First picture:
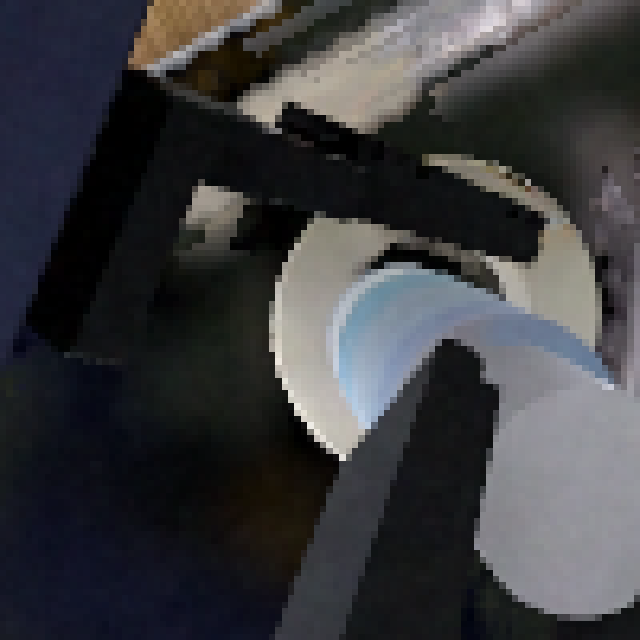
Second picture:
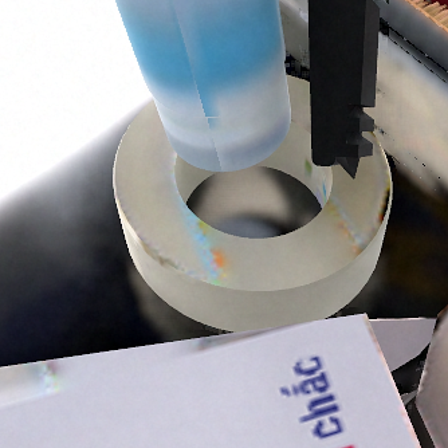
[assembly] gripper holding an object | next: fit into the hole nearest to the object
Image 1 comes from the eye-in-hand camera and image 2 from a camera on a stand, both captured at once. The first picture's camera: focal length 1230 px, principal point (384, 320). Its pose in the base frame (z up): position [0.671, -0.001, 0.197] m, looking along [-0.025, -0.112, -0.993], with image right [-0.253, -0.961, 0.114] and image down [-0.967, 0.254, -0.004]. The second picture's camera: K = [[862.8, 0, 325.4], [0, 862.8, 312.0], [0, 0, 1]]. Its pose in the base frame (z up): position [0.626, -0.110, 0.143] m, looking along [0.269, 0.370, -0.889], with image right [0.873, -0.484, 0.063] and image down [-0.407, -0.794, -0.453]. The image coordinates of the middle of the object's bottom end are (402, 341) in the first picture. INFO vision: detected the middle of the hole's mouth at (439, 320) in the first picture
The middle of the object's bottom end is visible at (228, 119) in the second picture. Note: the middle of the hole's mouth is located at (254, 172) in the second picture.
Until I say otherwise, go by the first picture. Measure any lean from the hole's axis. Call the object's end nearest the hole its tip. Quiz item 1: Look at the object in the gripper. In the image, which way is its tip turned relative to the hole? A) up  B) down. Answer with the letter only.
A

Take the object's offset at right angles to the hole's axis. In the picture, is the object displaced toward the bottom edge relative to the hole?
Yes

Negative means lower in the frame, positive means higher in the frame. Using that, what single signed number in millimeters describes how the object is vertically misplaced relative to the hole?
-2.9 mm

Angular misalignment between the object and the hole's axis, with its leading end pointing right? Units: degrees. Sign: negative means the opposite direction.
-1.2
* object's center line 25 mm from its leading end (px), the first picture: (434, 368)
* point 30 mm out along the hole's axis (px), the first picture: (479, 319)
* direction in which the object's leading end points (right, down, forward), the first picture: [-0.14, -0.12, 0.98]
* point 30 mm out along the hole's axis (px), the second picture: (251, 47)
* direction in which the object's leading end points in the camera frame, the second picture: [0.05, 0.41, 0.91]
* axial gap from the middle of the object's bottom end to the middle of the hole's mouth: 7.2 mm
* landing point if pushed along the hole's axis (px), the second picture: (230, 146)
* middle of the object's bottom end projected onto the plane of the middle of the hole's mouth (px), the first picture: (396, 340)

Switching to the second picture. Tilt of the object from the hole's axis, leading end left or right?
right

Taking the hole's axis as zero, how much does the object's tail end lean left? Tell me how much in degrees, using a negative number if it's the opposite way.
6.6
